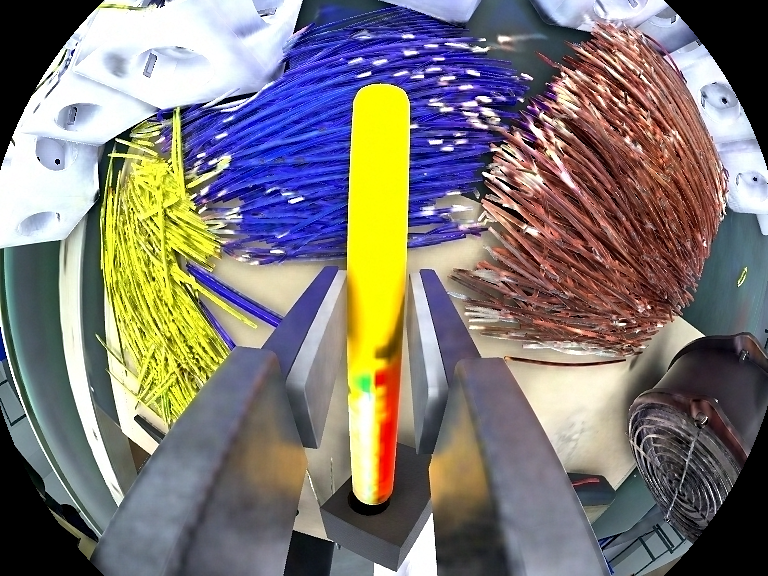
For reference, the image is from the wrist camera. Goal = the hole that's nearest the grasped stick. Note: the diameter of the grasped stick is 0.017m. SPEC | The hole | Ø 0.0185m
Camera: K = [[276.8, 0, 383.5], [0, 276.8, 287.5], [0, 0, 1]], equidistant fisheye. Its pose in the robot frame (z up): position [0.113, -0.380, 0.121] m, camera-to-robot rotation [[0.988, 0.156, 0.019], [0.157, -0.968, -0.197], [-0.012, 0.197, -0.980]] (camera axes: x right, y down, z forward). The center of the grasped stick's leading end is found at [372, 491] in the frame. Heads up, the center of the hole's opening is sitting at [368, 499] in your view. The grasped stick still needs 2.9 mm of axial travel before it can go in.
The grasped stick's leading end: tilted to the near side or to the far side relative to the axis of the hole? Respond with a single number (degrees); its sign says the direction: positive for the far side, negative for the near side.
-1
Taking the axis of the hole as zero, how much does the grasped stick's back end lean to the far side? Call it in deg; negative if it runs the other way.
1
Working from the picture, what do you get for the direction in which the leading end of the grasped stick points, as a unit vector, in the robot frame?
[0.13, -0.99, 0.02]
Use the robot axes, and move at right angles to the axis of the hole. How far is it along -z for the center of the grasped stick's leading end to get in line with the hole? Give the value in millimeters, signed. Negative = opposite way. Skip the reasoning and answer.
-2.2
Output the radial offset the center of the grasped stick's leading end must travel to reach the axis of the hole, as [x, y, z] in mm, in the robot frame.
[-1.5, -0.2, 2.2]
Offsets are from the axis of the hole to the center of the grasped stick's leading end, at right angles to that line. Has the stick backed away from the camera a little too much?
Yes
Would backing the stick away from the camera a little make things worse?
Yes
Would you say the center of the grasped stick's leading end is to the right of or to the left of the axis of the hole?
right
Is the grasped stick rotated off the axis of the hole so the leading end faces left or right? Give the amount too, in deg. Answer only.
left, 1°
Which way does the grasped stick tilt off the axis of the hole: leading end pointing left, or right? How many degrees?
left, 1°
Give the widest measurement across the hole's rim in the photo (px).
43 px
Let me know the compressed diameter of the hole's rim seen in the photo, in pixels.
32 px
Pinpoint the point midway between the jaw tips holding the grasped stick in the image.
[378, 297]
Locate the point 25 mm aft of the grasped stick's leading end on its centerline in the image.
[373, 454]
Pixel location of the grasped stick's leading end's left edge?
[353, 491]
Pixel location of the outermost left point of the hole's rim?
[347, 498]
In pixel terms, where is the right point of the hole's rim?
[390, 498]
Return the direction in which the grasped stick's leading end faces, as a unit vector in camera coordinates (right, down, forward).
[-0.03, 0.98, 0.18]
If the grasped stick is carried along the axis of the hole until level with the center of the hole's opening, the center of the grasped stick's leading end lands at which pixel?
[372, 495]
